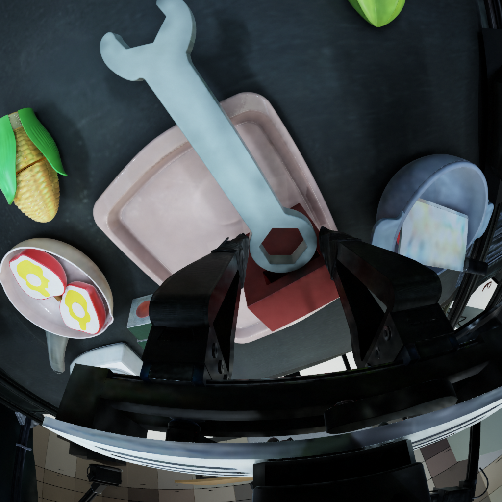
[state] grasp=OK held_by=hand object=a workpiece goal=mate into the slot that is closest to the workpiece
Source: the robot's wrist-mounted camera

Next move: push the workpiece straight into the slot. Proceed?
Not yet. Tilt the workpiece's back end 5.8° nearer to the camera, pivoting on its leading end. Twist it 6.4° anticlockwise, as seen from its back end. Shift the workpiece 3 mm to the left and 4 mm further from the camera. Then push it straight in.
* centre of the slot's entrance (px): (290, 264)
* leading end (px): (296, 264)
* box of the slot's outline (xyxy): [262, 243, 320, 285]
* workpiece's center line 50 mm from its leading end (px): (255, 197)
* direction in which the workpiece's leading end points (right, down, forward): [0.51, 0.71, 0.49]
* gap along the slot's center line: 1 mm
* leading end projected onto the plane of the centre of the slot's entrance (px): (297, 265)
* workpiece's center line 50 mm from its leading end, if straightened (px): (255, 201)
